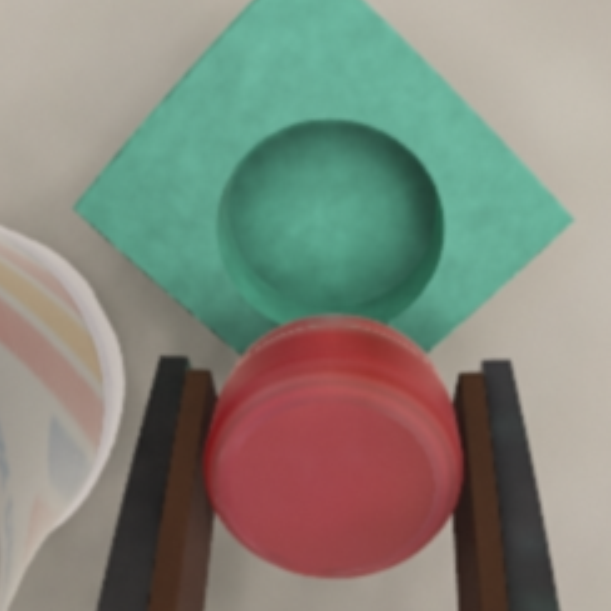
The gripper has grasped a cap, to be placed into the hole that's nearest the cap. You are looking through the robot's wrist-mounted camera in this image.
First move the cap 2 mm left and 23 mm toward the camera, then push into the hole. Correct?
Not yet. Tilt the cap's back end 5° away from the camera, pivoting on its leading end. Then make that move, and slide it straight in.

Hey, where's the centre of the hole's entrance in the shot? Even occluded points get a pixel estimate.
[329, 233]

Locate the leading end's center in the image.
[335, 419]

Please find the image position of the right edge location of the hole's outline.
[443, 239]

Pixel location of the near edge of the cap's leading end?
[341, 312]

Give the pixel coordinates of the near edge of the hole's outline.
[335, 119]

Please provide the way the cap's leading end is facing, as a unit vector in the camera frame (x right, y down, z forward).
[0.02, -0.26, 0.97]

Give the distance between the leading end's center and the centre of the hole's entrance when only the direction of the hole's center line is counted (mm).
14

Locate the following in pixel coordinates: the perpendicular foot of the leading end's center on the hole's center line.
[327, 268]

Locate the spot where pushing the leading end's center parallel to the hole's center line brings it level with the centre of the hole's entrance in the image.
[336, 369]

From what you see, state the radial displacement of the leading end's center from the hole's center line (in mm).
23
